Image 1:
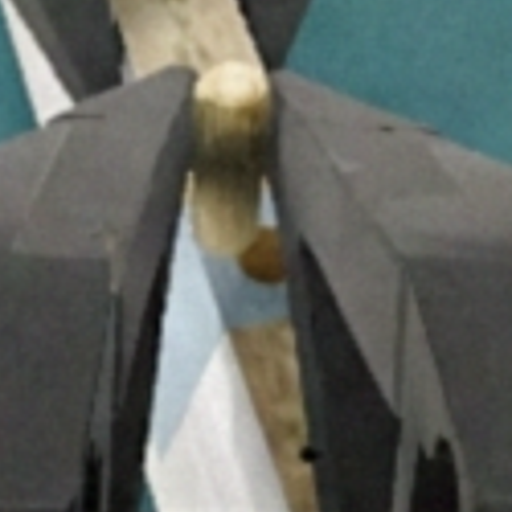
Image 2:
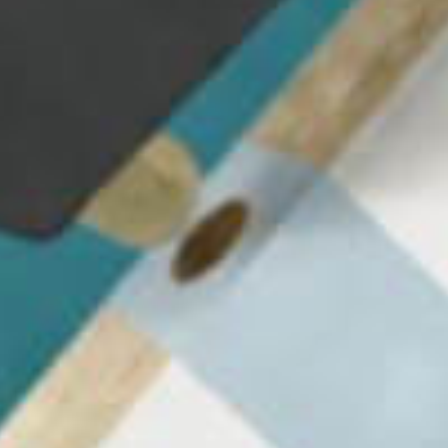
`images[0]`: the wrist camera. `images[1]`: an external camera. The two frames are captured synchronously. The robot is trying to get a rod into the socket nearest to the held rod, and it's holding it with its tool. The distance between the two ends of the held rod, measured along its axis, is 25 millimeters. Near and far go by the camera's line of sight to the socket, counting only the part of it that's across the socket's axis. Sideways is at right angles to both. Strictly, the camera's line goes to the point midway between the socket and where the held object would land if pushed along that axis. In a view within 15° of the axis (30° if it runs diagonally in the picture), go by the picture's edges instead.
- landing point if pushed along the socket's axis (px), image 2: (239, 264)
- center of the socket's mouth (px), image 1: (267, 254)
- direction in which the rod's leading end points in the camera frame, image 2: [0.80, 0.49, 0.35]
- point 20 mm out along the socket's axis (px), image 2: (13, 70)
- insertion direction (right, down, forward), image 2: [0.72, 0.64, 0.25]
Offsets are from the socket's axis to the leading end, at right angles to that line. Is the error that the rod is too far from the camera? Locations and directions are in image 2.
No
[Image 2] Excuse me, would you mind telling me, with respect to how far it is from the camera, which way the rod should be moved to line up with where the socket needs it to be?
Farther from the camera
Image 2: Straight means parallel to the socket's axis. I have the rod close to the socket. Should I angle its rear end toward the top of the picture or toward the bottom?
Top
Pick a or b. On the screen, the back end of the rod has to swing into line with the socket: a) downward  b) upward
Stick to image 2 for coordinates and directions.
b
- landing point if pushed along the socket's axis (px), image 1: (213, 262)
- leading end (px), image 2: (171, 205)
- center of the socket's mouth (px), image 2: (209, 241)
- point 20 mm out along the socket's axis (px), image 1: (305, 166)
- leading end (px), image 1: (223, 234)
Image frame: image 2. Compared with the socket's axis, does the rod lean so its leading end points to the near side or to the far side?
far side
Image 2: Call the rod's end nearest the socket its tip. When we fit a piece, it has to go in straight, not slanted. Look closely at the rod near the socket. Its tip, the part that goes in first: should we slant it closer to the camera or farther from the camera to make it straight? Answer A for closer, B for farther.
A
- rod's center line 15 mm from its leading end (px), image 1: (229, 147)
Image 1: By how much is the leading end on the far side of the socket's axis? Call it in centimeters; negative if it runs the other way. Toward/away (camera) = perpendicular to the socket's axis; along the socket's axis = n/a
-0.38
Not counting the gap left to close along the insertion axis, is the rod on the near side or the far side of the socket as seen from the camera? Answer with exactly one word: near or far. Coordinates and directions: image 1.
near
